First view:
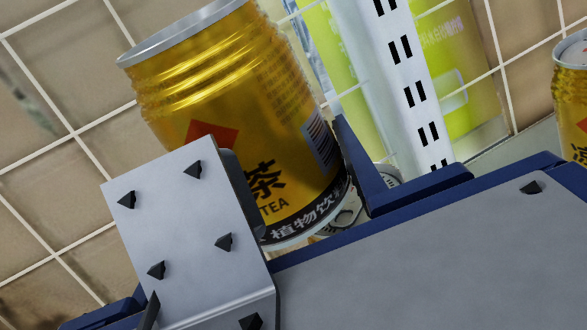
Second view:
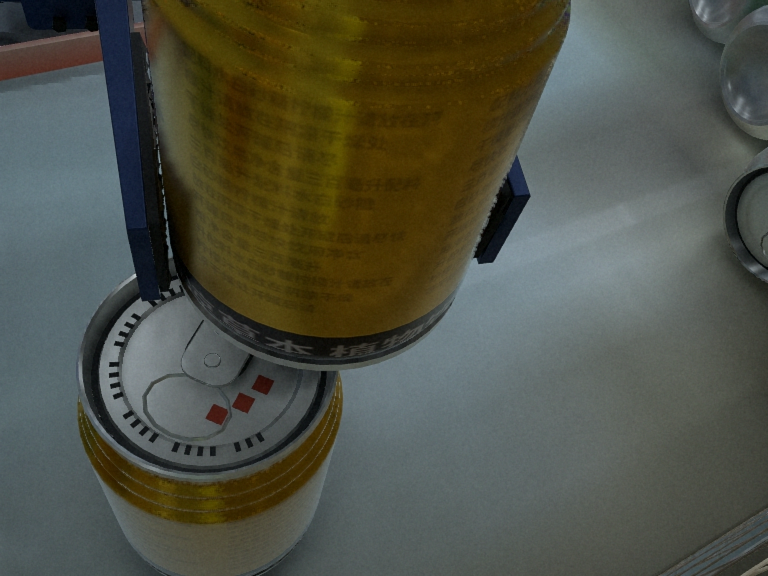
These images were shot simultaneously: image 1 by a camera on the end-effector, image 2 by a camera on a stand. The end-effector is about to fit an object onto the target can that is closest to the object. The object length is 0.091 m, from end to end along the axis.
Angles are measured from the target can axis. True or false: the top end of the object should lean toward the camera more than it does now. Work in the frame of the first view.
False
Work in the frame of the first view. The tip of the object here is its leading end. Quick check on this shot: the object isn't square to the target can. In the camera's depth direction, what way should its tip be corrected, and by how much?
Toward the camera, 2°
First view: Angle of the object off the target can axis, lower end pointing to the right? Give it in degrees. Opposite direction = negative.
1
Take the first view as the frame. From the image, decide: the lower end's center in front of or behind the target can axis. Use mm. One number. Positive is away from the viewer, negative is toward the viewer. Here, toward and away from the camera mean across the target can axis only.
-9.6
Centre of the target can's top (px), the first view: (349, 195)
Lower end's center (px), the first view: (288, 200)
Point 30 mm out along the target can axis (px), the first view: (327, 148)
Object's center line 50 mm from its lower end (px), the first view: (237, 113)
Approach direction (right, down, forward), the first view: [0.42, 0.80, 0.43]
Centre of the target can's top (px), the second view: (211, 353)
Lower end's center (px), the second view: (321, 244)
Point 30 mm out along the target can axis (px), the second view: (207, 281)
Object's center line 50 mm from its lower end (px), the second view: (346, 66)
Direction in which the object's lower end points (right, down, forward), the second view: [-0.16, 0.57, 0.81]
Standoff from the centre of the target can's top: 19.3 mm
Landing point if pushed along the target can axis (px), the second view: (314, 290)
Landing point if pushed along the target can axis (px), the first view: (305, 230)
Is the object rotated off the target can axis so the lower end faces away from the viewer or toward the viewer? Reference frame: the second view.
Toward
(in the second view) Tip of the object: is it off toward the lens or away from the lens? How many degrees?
Toward the lens, 2°
